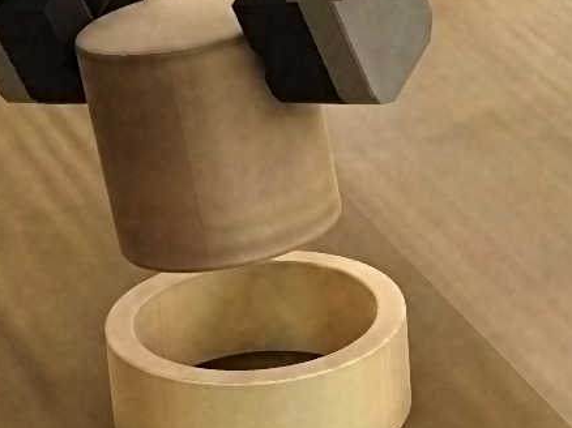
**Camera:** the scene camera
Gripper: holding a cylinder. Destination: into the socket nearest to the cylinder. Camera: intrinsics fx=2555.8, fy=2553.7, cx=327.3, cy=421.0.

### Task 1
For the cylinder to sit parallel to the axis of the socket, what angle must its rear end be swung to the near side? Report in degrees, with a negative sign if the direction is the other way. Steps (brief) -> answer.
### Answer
If it were straight, the cylinder would be seen about 66° from end-on
It's seen about 71° from end-on
Its rear end leans 71 - 66 = 5° to the far side, so its leading end points to the near side
Answer: 5
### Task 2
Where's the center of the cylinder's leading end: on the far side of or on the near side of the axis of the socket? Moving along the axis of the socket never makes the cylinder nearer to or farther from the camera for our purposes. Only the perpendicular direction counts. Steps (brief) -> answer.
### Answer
Leading end at (231,232), socket at (255,314)
Gap along the axis ≈ 13.8 mm
Pushed straight in, it lands at (239,327)
Its miss has a component of 12.0 px to the near side
Scale that way ≈ 3.33 px/mm
Offset = 12.0 / 3.33 = 3.6 mm
Answer: Near side
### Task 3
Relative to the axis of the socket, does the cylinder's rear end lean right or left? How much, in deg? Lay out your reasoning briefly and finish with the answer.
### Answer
Leading end at (231,232)
20 mm back along its center line: (201,84)
If it were straight, that would be at (219,87)
The difference has a component of 17.5 px left
At about 7.94 px/mm, that's 17.5 / 7.94 = 2.2 mm
Its rear end leans asin(2.2 / 20) = 6° that way, so its leading end points right
Answer: Left, 6°
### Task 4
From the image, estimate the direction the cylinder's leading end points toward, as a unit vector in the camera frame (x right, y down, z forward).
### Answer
[0.17, 0.90, 0.40]
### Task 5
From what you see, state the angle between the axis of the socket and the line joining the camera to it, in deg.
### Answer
64°
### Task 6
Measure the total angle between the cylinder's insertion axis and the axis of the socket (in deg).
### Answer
8°
